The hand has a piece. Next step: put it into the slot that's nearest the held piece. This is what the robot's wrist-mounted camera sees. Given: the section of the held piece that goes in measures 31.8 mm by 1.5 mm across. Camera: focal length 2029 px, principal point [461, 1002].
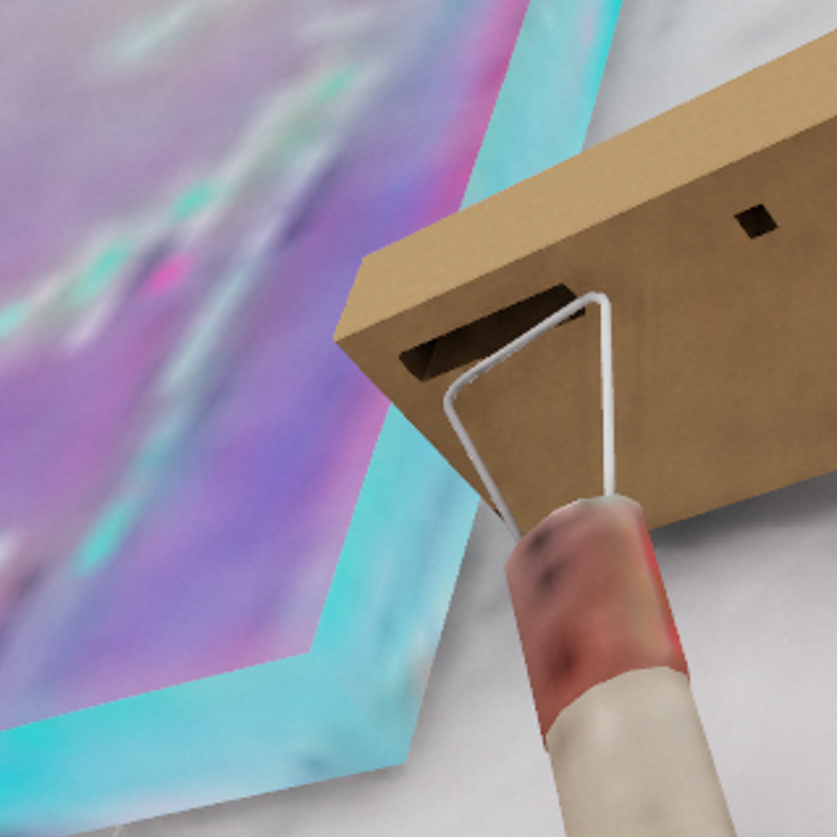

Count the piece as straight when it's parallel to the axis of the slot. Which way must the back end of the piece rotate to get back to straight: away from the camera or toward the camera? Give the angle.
Away from the camera, 17.3°

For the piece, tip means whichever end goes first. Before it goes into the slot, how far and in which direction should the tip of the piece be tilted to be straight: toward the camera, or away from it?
17.3° toward the camera

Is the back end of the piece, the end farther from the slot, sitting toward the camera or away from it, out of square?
Toward the camera

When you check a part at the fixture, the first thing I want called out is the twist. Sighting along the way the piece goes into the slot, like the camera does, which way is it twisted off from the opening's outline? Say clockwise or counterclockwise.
clockwise

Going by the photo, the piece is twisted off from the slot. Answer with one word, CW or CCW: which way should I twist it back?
CCW

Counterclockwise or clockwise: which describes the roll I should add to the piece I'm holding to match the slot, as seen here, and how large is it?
Counterclockwise, 4.2°.

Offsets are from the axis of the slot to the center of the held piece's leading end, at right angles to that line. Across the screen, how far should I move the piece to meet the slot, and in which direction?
5.1 mm to the left

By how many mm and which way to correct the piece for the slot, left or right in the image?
5.1 mm left

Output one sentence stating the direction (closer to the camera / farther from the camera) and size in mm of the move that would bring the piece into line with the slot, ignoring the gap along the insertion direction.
Move it 8.3 mm farther from the camera.

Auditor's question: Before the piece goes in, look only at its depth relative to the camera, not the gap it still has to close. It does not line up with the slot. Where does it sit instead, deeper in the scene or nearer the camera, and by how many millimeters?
Nearer the camera, 8.3 mm

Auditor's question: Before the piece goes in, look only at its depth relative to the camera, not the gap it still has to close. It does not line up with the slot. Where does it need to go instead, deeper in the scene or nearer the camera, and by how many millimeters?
Deeper in the scene, 8.3 mm

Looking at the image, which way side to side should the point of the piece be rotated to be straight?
Right
